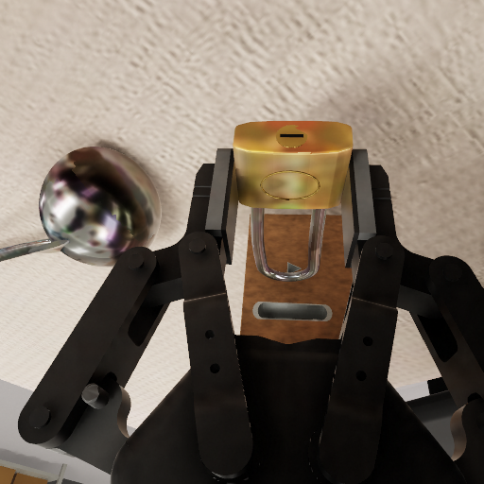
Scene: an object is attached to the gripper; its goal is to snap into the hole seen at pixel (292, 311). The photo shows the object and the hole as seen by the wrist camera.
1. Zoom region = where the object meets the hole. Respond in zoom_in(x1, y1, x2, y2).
zoom_in(150, 100, 440, 390)
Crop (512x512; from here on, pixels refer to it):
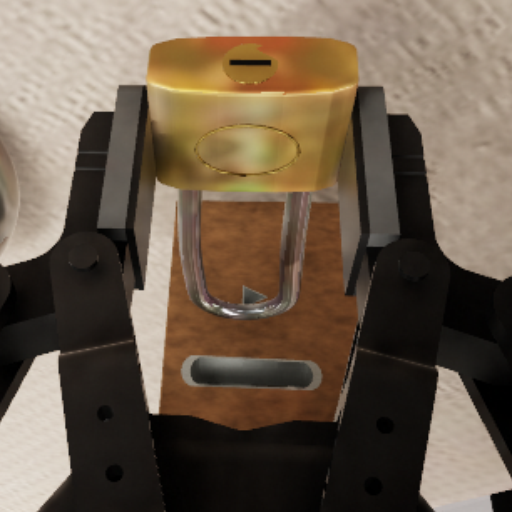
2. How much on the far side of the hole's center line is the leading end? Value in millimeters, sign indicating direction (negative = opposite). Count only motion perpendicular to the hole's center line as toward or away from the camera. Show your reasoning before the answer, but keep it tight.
Leading end at [243, 316], hole at [251, 372]
Gap along the axis ≈ 12.3 mm
Pushed straight in, it lands at [242, 341]
Its miss has a component of 30.6 px farther from the camera
Scale that way ≈ 2.8 px/mm
Offset = 30.6 / 2.8 = 10.9 mm
=> 10.9
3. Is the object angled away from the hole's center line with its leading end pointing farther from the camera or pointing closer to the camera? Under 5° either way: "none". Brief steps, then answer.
If it were straight, the object would be seen about 37° from end-on
It's seen about 28° from end-on
Its back end leans 37 - 28 = 9° closer to the camera, so its leading end points farther from the camera
=> farther
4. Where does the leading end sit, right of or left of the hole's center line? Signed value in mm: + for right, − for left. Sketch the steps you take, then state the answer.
Leading end at [243, 316], hole at [251, 372]
Gap along the axis ≈ 12.3 mm
Pushed straight in, it lands at [242, 341]
Its miss has a component of 10.7 px left
Scale that way ≈ 3.39 px/mm
Offset = 10.7 / 3.39 = 3.2 mm
=> -3.2
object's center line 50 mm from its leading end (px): [246, 218]
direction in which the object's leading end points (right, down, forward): [0.07, 0.54, 0.84]
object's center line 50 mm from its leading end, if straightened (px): [248, 194]
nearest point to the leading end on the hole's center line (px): [252, 348]
